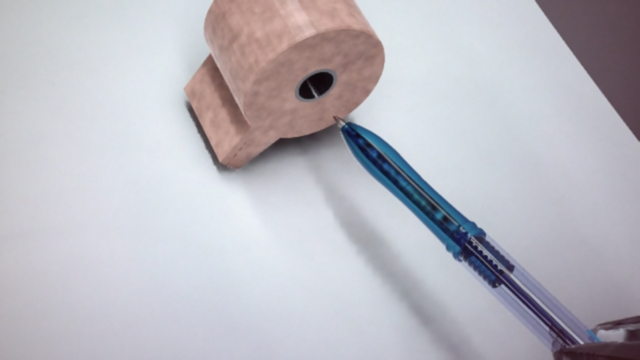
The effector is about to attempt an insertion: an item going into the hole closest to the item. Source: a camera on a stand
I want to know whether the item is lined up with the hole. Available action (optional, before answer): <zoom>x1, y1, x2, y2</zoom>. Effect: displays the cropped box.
<zoom>200, 40, 410, 250</zoom>
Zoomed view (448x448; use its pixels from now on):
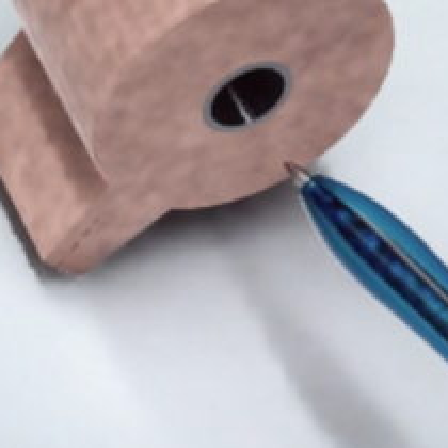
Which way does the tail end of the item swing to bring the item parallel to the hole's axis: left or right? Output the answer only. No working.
left
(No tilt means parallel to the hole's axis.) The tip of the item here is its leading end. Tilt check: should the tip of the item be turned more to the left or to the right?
right
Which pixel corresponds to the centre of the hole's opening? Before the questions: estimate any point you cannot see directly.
(247, 97)
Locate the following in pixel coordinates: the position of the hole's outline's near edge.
(235, 76)
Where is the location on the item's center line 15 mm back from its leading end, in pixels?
(358, 231)
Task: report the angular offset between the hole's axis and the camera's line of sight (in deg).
55
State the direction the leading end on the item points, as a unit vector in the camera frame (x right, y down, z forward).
[-0.62, -0.62, 0.48]
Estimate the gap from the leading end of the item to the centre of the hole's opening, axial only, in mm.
11.6
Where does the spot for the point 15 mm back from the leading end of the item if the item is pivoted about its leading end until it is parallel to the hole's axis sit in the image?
(334, 246)
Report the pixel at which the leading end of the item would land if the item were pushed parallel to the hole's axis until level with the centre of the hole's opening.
(248, 98)
